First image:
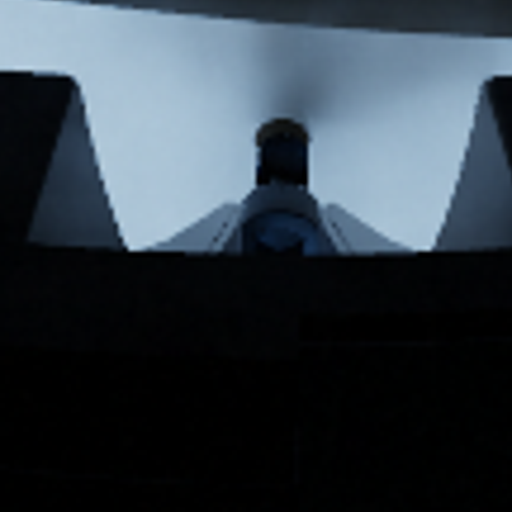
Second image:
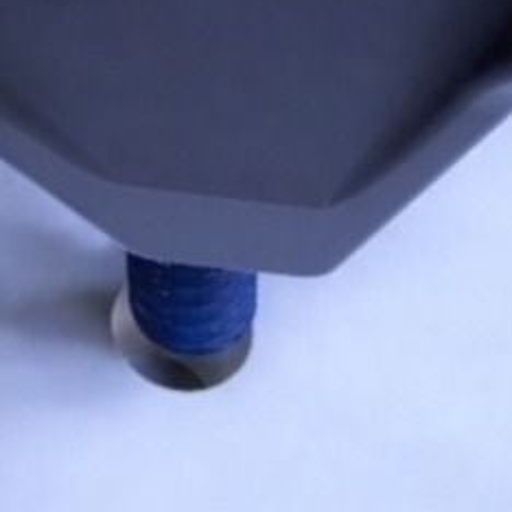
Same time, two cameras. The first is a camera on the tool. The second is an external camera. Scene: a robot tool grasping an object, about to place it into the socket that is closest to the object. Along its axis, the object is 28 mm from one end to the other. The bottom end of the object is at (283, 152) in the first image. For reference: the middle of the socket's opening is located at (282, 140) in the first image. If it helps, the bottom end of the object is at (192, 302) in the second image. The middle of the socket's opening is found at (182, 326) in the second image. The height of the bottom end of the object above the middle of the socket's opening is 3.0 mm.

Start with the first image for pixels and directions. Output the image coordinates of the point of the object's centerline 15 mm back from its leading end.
(281, 200)
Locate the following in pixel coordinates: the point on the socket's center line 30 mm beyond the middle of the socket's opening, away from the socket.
(277, 267)
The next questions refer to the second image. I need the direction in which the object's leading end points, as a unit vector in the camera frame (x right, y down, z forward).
[0.07, 0.51, 0.86]
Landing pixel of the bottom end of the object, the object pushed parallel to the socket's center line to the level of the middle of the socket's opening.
(185, 323)
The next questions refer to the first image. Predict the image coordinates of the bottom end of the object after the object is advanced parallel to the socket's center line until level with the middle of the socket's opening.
(283, 141)
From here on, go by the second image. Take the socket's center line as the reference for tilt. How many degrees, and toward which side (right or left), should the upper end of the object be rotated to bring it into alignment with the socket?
10° to the right
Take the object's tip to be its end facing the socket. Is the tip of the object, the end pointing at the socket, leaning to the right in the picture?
Yes
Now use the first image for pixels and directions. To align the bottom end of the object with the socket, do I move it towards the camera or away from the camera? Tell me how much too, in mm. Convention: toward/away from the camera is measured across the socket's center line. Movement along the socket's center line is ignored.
0.2 mm towards
